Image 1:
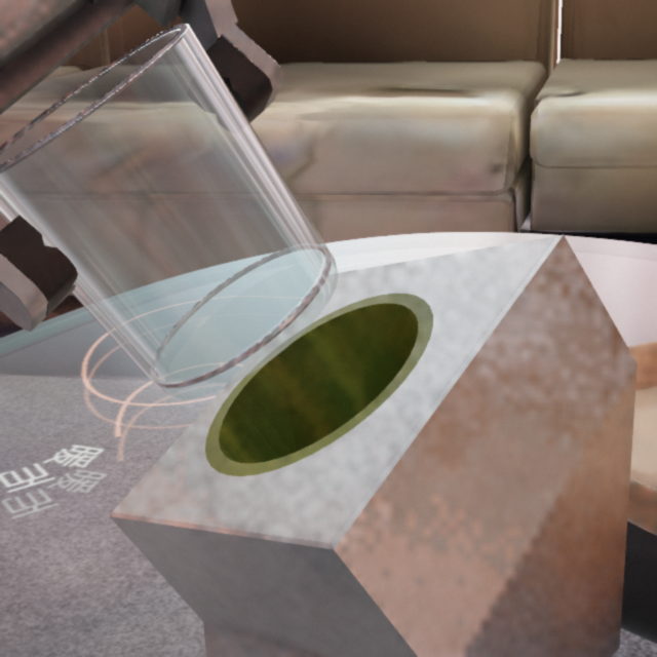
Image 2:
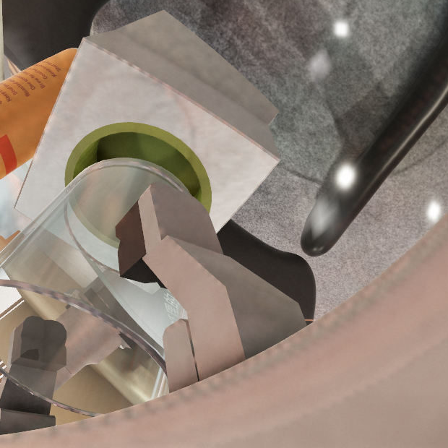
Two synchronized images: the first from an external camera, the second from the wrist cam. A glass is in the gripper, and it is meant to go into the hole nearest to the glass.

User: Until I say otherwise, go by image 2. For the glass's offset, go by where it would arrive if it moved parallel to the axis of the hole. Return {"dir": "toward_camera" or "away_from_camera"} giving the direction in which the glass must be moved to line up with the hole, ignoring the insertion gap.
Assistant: {"dir": "away_from_camera"}
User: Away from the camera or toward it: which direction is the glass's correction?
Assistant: Away from the camera.
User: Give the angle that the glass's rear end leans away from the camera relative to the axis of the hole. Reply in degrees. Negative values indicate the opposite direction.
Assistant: -1
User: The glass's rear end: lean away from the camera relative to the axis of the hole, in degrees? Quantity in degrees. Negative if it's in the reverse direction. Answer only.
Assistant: -1
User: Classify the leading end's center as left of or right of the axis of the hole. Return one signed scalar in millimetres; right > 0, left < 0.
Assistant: 3.3
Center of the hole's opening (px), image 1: (315, 378)
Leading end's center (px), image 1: (249, 326)
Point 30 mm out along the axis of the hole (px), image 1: (252, 292)
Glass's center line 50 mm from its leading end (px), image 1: (131, 170)
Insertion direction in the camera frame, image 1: [0.54, 0.76, 0.37]
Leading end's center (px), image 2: (131, 218)
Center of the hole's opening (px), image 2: (134, 195)
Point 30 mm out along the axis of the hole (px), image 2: (115, 233)
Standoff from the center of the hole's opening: 23.1 mm
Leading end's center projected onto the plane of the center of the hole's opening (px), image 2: (144, 190)
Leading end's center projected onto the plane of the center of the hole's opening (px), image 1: (298, 392)
